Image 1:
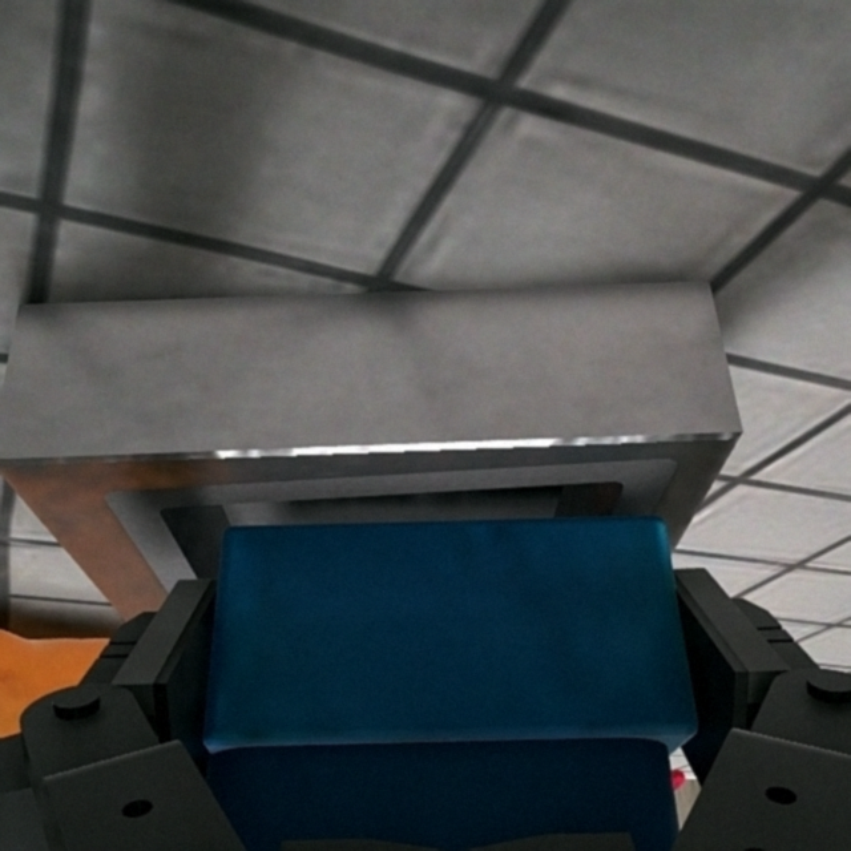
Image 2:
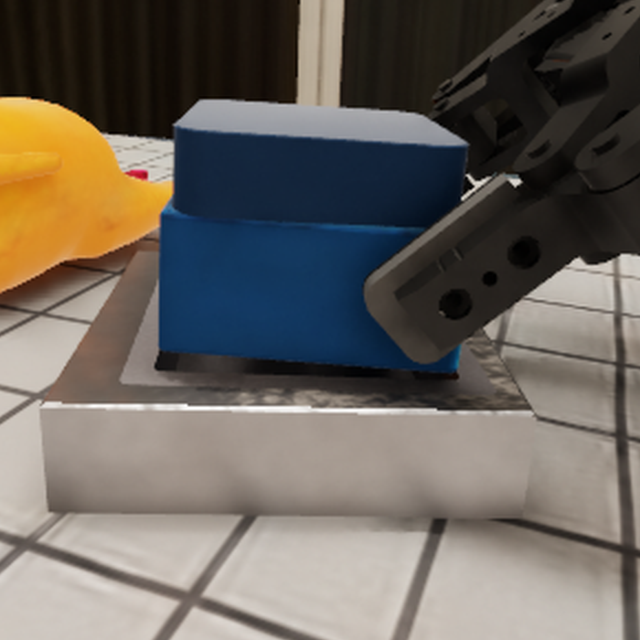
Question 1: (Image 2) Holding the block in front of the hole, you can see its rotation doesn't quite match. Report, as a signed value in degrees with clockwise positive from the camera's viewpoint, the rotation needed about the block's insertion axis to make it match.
-2.0 degrees

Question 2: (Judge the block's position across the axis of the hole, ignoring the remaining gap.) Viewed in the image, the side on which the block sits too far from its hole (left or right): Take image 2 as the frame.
Right

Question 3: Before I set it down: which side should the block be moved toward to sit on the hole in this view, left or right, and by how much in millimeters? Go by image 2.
Left, 1 millimeter

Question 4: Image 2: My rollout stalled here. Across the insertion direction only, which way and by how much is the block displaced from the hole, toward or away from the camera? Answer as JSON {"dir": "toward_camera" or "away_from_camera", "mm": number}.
{"dir": "toward_camera", "mm": 7}

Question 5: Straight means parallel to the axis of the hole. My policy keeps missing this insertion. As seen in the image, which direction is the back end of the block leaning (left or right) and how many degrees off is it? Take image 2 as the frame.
Right, 1.9 degrees

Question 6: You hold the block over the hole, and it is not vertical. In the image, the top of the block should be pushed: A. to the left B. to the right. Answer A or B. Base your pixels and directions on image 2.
A

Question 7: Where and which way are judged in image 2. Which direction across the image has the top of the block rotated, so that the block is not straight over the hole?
Right
